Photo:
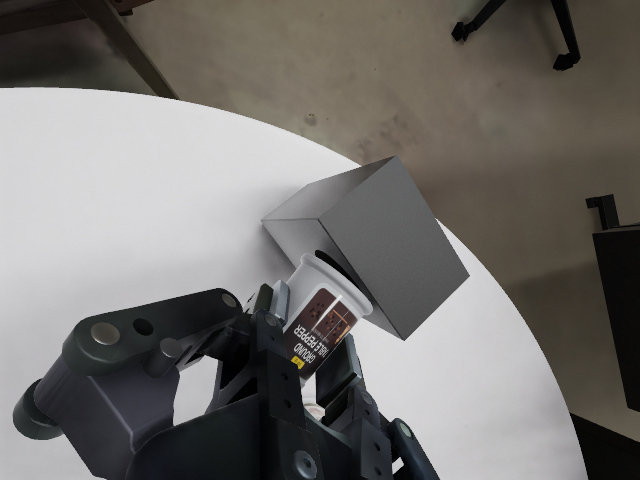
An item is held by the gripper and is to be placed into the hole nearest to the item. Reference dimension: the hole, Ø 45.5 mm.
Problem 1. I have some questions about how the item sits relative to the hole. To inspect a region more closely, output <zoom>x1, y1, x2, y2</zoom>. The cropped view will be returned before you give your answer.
<zoom>260, 220, 420, 380</zoom>
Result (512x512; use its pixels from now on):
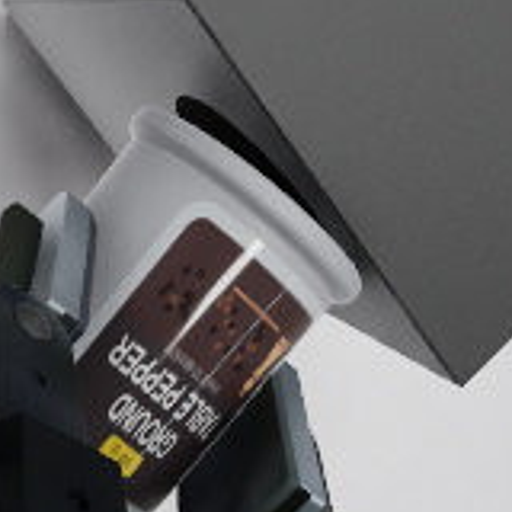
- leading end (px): (251, 195)
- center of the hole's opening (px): (261, 197)
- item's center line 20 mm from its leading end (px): (169, 294)
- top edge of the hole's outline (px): (175, 98)
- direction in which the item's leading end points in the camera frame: [0.64, -0.74, 0.21]
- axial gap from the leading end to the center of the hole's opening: 5 mm
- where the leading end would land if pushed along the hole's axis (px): (273, 176)
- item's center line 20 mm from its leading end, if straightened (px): (155, 278)
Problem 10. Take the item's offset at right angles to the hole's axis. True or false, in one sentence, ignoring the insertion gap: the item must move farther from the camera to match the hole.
True, it must move farther from the camera.
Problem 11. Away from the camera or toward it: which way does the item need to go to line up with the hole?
away
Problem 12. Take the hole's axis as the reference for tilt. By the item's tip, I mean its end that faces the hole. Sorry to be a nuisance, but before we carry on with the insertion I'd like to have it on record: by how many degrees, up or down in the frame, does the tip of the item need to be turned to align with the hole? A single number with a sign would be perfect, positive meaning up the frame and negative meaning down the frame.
-9°
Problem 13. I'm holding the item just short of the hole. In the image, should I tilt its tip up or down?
Down
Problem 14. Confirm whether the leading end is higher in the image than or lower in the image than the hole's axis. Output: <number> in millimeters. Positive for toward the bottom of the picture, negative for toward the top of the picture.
-1
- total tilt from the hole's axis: 10°
